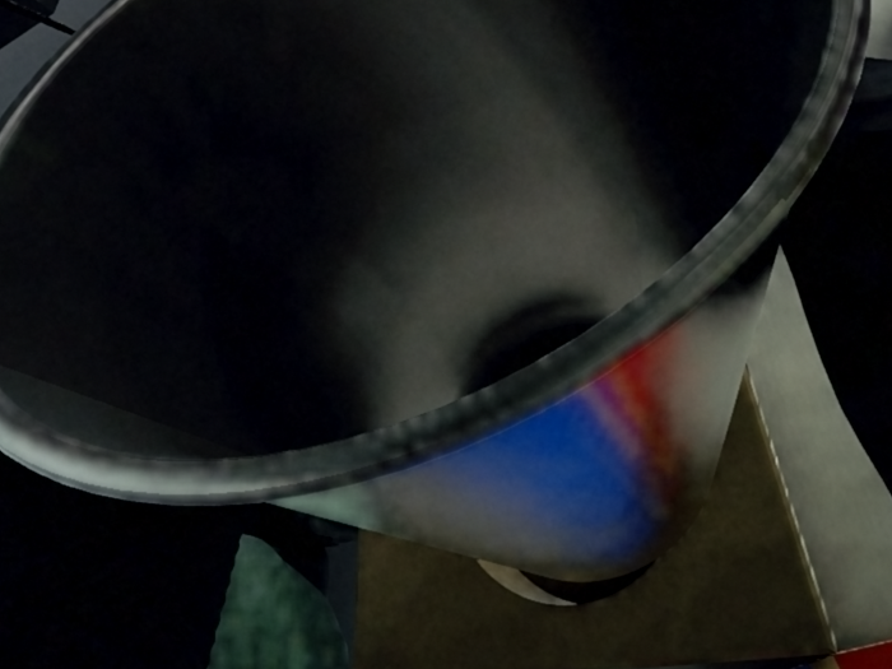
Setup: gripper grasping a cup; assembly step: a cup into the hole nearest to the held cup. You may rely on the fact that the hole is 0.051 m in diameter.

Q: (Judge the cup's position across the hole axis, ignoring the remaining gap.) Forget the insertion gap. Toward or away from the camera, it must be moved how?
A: Away from the camera
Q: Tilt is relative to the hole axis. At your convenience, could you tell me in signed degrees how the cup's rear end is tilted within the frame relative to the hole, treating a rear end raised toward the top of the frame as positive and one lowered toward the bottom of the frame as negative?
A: +9.7°
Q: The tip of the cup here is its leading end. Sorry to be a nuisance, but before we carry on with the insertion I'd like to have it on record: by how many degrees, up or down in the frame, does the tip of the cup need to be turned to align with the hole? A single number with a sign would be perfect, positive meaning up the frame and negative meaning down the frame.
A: +9.7°
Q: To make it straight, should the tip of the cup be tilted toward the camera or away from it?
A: The tip should be tilted 4.0° toward the camera.
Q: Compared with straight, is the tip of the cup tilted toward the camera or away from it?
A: The tip is tilted 4.0° away from the camera.
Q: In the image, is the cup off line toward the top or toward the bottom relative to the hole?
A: Toward the top
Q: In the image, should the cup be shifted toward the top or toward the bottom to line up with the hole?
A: Toward the bottom
